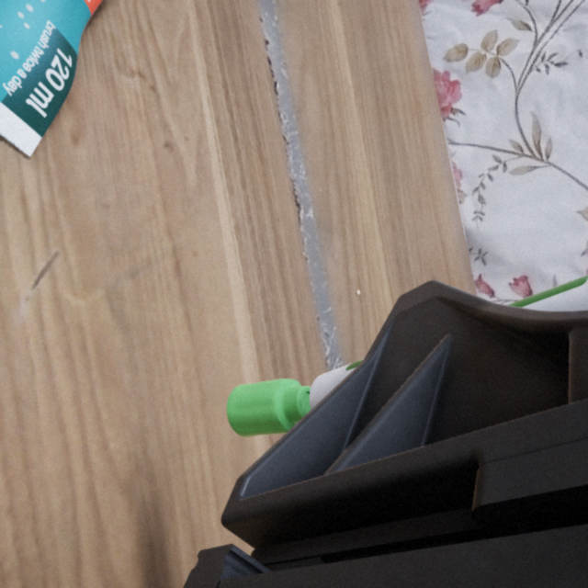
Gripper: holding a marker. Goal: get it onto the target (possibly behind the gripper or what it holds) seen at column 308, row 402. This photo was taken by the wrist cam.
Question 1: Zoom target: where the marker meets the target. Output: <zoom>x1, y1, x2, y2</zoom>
<zoom>240, 330, 390, 480</zoom>
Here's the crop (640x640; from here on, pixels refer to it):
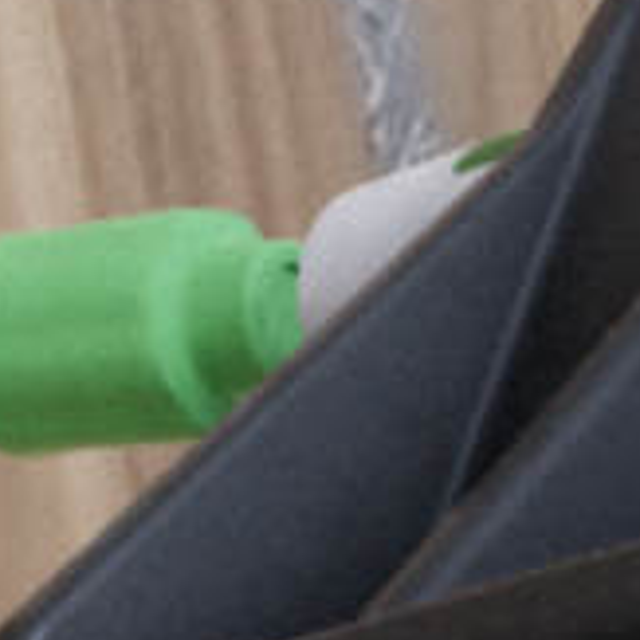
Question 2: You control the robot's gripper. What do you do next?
Tilt the marker's back end 7.1° toward the bottom of the picture and 12.2° to the far side, pivoting on its leading end. Move the marker 8.2 mm to the far side. Then push it straight on.
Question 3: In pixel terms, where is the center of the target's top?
x=295, y=312
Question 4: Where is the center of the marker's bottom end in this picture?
x=394, y=314
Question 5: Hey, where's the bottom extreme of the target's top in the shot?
x=304, y=388
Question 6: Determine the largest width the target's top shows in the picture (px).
152
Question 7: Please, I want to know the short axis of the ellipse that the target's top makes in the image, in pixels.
92
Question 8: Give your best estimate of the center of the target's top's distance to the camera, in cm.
19.5 cm
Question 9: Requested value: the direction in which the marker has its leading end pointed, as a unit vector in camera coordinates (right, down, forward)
[-0.60, 0.33, 0.73]
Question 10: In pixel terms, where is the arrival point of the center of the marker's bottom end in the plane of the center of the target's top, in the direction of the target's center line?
x=224, y=333
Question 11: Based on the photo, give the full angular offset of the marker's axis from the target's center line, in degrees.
14.0
